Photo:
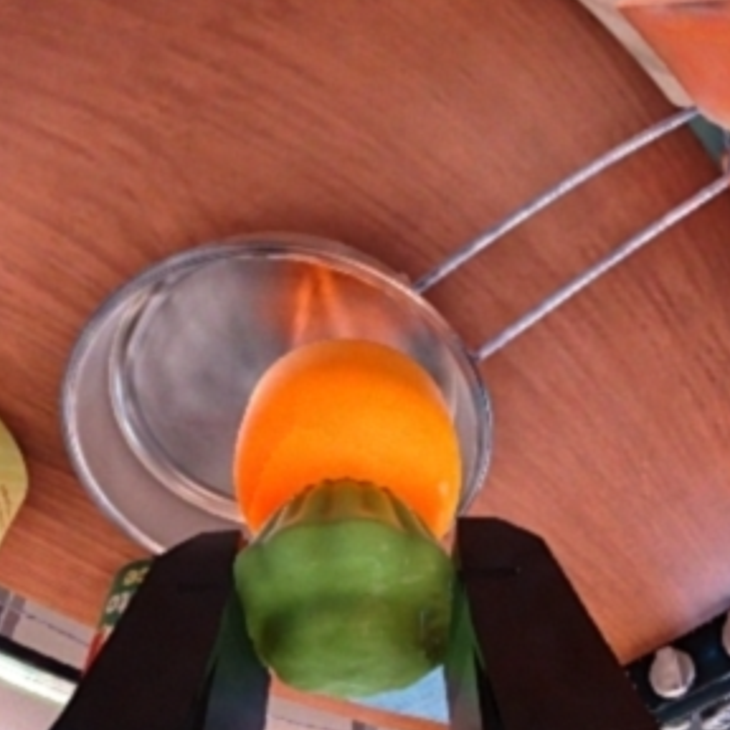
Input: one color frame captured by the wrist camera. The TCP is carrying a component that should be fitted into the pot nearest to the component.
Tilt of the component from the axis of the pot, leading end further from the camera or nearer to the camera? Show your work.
If it were straight, the component would be seen about 35° from end-on
It's seen about 33° from end-on
Its tail end leans 35 - 33 = 2° nearer to the camera, so its leading end points further from the camera
=> further
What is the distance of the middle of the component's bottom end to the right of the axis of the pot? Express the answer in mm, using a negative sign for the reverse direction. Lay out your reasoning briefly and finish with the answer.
Leading end at (348, 427), pot at (267, 464)
Gap along the axis ≈ 5.8 mm
Pushed straight in, it lands at (348, 410)
Its miss has a component of 74.9 px to the right
Scale that way ≈ 4.77 px/mm
Offset = 74.9 / 4.77 = 15.7 mm
=> +15.7
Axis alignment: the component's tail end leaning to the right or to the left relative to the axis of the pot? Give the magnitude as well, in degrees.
left, 1°
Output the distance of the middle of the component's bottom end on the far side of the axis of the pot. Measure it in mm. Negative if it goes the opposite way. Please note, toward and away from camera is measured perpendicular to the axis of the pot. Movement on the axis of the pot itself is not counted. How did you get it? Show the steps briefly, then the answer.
Leading end at (348, 427), pot at (267, 464)
Gap along the axis ≈ 5.8 mm
Pushed straight in, it lands at (348, 410)
Its miss has a component of 61.2 px nearer to the camera
Scale that way ≈ 3.8 px/mm
Offset = 61.2 / 3.8 = 16.1 mm
=> -16.1
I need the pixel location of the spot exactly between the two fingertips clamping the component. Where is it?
(350, 569)
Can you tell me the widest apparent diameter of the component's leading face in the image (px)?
199 px
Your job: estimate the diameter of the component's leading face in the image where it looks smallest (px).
165 px
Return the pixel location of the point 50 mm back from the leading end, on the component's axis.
(344, 666)
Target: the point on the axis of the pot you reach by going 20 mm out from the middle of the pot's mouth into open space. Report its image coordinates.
(255, 531)
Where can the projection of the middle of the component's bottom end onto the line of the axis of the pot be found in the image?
(264, 481)
